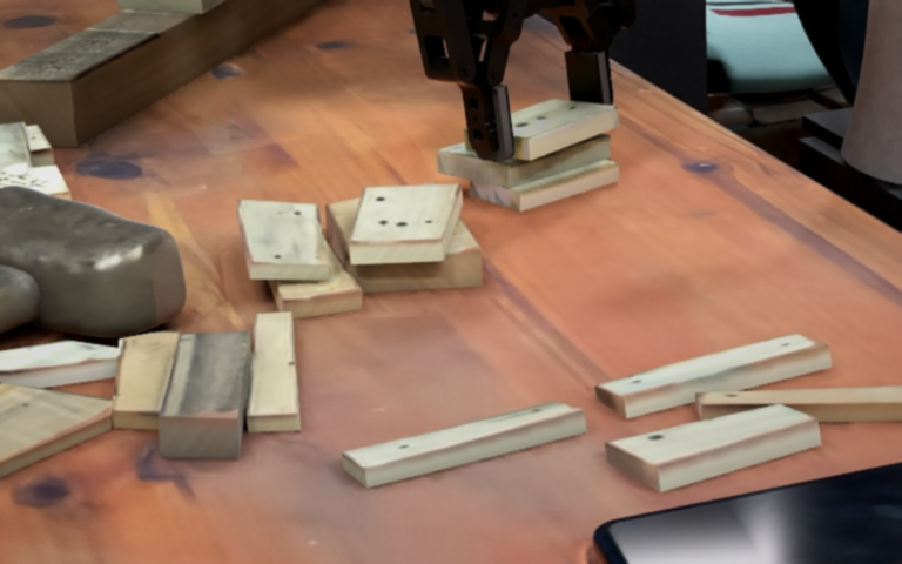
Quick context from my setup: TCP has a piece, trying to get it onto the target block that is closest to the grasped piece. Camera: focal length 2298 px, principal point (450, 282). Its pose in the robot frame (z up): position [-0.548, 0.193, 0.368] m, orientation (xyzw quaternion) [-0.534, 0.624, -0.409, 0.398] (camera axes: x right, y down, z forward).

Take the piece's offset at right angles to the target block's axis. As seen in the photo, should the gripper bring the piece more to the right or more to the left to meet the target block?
It should bring it more to the left.

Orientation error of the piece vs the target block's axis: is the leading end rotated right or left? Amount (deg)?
Right, 4°

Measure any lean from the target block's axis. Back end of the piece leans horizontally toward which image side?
Left

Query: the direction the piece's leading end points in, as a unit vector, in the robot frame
[-0.05, -0.06, -1.00]

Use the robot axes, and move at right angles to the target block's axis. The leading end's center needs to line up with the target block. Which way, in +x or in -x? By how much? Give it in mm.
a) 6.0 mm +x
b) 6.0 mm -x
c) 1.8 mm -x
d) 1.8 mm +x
a

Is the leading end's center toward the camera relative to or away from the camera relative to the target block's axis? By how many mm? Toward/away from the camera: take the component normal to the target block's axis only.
Toward, 4.8 mm

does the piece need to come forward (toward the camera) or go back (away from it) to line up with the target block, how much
back, 4.8 mm

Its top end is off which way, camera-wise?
Away from the camera.

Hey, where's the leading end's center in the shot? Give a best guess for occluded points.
(542, 139)

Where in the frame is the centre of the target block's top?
(523, 141)

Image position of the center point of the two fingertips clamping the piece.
(545, 137)

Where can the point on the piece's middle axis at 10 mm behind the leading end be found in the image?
(540, 119)

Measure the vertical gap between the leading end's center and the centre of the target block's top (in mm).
2.5 mm

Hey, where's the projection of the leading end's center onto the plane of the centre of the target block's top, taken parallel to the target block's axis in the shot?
(542, 143)

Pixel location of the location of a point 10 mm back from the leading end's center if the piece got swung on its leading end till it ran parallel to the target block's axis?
(541, 120)
